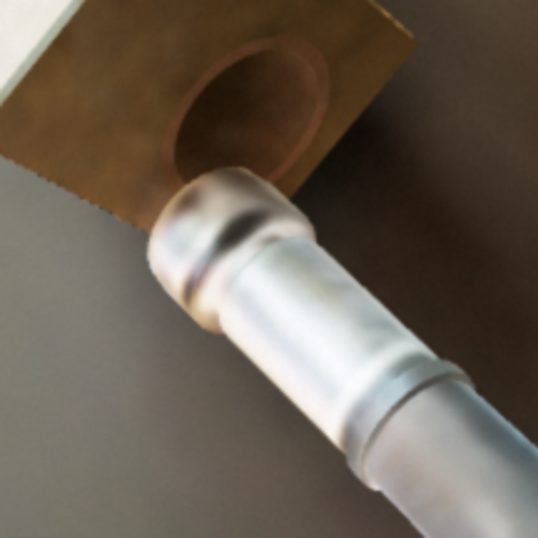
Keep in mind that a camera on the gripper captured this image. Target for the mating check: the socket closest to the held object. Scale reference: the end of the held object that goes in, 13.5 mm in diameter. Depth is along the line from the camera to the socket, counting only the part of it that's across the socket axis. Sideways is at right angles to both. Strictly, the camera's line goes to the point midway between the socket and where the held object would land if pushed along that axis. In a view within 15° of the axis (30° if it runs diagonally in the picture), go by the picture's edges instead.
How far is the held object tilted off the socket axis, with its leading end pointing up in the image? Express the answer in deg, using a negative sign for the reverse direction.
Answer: -1
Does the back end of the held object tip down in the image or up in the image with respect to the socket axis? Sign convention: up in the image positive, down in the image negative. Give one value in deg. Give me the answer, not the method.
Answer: 1
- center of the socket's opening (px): x=247, y=124
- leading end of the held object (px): x=200, y=220
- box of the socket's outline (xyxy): [174, 48, 318, 196]
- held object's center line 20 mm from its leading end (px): x=333, y=349
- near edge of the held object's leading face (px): x=167, y=189
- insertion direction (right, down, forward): [-0.58, -0.58, 0.57]
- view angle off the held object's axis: 52 deg
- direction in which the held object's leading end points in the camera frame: [-0.59, -0.56, 0.58]
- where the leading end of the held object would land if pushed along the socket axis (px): x=192, y=212
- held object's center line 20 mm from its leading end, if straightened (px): x=330, y=353
